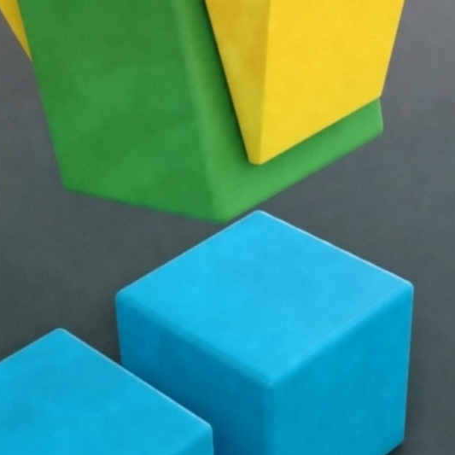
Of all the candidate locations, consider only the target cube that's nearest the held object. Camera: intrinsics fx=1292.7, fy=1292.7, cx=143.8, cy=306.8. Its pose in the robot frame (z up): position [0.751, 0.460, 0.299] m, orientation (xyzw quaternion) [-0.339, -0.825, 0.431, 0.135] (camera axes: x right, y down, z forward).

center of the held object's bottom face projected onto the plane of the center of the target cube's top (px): (227, 297)
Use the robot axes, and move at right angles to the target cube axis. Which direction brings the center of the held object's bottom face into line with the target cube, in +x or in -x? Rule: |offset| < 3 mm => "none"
-x
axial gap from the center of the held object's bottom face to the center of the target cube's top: 21.1 mm
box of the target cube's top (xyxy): [109, 205, 418, 386]
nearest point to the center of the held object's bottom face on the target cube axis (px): (260, 154)
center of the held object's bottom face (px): (222, 164)
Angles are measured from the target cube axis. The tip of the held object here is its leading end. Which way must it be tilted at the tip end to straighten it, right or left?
left
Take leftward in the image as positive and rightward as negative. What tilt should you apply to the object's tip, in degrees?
9°
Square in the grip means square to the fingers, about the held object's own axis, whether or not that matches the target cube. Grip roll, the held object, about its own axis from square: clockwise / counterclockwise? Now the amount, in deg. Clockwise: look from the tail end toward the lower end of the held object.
0 deg
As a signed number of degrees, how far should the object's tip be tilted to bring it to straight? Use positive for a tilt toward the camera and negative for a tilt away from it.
-10°
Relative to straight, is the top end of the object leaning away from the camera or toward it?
It leans 10 degrees away from the camera.
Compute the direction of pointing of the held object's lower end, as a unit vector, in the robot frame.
[0.02, 0.23, -0.97]
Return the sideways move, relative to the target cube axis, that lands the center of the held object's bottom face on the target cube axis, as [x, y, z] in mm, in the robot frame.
[-5.0, 2.0, 0.0]
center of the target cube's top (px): (262, 287)
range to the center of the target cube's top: 18.0 cm
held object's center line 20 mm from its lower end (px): (192, 11)
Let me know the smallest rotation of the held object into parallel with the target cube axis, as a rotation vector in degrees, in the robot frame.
[-13, 1, 0]
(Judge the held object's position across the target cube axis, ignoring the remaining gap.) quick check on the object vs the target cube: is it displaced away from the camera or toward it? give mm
toward the camera, 2.2 mm
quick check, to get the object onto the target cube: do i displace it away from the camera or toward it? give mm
away from the camera, 2.2 mm
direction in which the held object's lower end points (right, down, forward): [0.21, 0.88, 0.42]
